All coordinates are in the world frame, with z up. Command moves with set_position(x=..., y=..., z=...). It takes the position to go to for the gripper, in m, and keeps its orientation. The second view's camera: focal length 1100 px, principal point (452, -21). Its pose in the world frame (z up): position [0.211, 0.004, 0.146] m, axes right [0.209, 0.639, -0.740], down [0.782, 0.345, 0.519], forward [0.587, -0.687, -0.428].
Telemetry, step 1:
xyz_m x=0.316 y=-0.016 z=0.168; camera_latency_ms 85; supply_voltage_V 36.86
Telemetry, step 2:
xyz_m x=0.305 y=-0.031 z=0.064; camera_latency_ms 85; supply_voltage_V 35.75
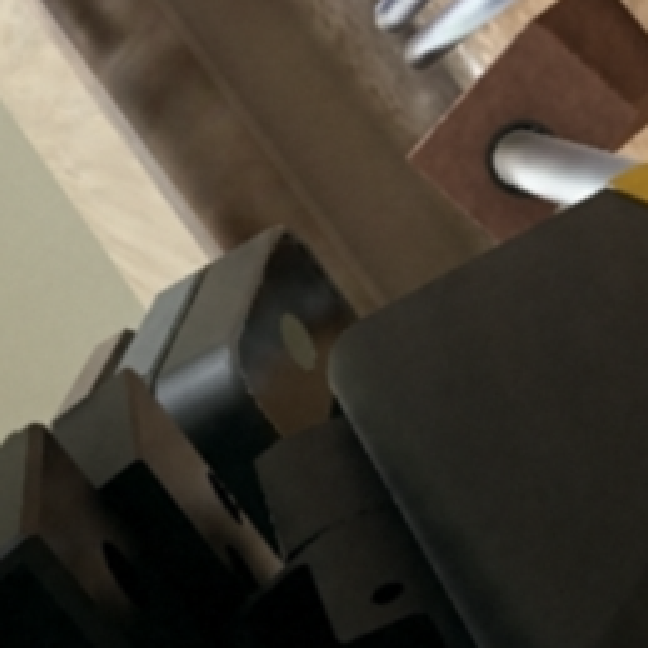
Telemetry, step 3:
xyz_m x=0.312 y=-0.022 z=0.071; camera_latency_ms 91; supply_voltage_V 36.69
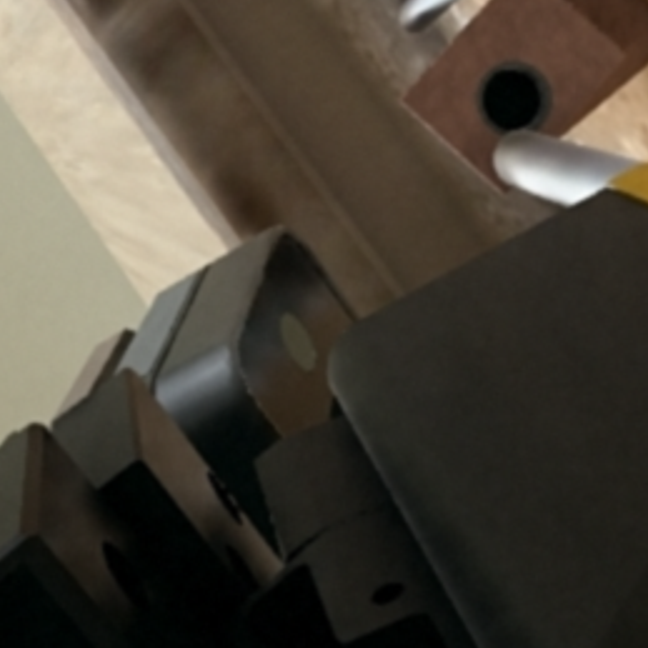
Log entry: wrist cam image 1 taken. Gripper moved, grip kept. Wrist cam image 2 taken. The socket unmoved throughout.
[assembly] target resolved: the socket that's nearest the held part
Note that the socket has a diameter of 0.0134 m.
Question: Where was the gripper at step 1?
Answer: x=0.316 y=-0.016 z=0.168
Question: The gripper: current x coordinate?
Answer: 0.312 m
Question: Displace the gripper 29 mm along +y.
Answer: set_position(x=0.312, y=0.007, z=0.071)
